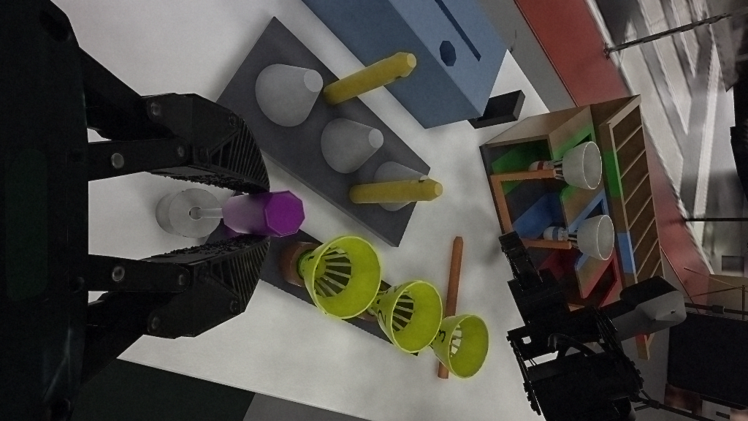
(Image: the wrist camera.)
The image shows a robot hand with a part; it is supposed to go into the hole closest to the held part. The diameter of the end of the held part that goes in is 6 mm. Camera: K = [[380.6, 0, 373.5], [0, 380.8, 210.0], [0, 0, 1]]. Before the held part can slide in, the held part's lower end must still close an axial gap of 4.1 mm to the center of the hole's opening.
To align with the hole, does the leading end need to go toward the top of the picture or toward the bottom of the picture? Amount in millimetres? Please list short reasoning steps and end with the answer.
Leading end at (199, 213), hole at (196, 213)
Gap along the axis ≈ 4.1 mm
Pushed straight in, it lands at (198, 213)
Its miss has a component of 0.0 px toward the top of the picture
Scale that way ≈ 1.35 px/mm
Offset = 0.0 / 1.35 = 0.0 mm
Final answer: 0.0 mm
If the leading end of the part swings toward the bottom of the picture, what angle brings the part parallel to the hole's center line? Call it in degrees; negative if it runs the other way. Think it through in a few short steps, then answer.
Leading end at (199, 213)
50 mm back along its center line: (221, 213)
If it were straight, that would be at (222, 213)
The difference has a component of 0.0 px toward the top of the picture
At about 1.58 px/mm, that's 0.0 / 1.58 = 0.0 mm
Its tail end leans asin(0.0 / 50) = 0° that way
Final answer: 0
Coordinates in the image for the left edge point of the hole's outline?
(189, 213)
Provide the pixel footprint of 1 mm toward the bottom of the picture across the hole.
1.4
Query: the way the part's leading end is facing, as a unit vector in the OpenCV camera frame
[-0.63, 0.00, 0.78]
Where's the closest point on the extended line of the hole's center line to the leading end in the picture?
(197, 213)
